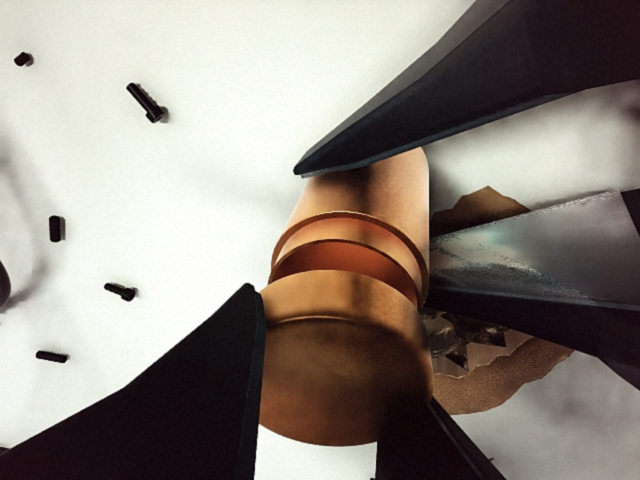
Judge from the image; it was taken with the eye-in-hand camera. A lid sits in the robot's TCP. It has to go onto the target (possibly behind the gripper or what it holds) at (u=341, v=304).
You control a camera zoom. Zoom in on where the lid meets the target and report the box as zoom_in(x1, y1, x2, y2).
zoom_in(180, 150, 460, 430)
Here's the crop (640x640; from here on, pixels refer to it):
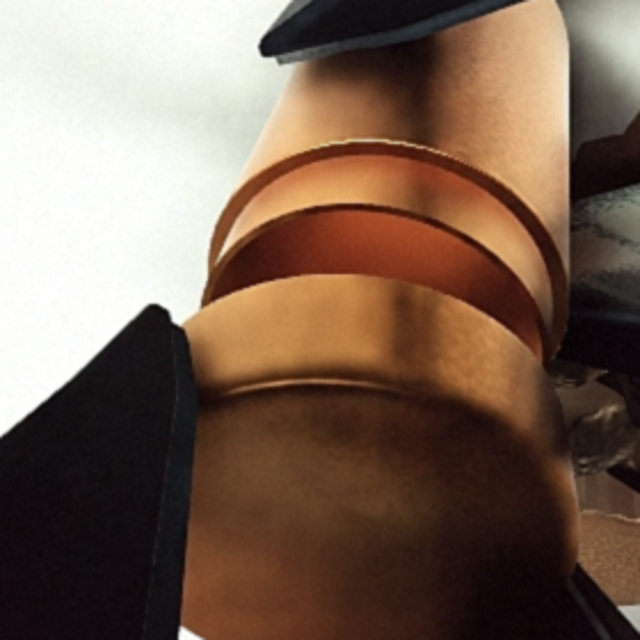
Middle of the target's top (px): (369, 352)
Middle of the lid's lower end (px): (347, 439)
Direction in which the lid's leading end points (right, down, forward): [0.08, -0.57, 0.82]
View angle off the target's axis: 42°
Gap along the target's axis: 10.0 mm
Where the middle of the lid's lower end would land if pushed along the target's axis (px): (367, 355)
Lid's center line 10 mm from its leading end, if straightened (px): (322, 542)
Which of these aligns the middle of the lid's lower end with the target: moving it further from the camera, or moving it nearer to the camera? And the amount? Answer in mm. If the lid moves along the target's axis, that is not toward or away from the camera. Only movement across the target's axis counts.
0.3 mm nearer
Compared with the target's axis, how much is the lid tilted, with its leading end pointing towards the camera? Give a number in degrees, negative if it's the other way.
0
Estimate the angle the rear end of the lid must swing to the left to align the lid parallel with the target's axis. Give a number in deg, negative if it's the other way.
+7
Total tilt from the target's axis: 7°
